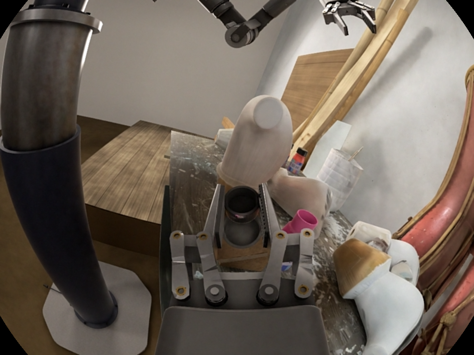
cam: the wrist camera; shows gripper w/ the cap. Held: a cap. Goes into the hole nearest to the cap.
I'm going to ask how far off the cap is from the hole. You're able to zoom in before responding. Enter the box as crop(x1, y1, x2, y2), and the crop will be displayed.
crop(190, 150, 290, 250)
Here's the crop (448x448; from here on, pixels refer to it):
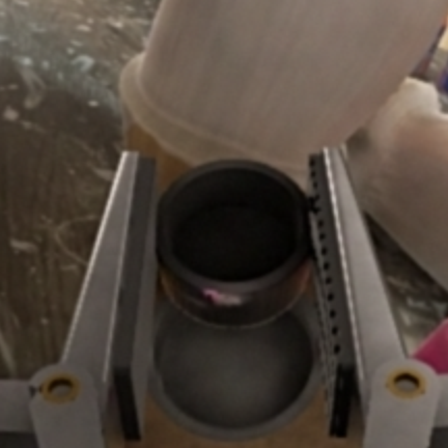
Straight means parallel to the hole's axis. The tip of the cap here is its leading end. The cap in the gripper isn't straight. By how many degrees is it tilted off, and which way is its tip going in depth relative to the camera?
7°, tip toward the camera
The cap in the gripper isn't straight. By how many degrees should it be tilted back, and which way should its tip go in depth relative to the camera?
7°, tip away from the camera
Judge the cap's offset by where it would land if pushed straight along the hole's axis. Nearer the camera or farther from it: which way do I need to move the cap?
Nearer the camera.
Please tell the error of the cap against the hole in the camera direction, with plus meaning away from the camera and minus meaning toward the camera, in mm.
+18.2 mm
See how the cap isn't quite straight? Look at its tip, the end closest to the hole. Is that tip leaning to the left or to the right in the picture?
Left
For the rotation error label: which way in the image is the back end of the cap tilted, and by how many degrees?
Right, 4°
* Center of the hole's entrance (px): (233, 350)
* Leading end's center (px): (234, 263)
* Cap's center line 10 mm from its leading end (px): (233, 240)
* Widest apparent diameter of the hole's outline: 162 px
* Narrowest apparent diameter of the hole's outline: 151 px
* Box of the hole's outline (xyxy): [153, 276, 314, 428]
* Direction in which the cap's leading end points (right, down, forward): [0.04, 0.65, 0.76]
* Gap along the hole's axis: 8.0 mm
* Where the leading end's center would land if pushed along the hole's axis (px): (236, 276)
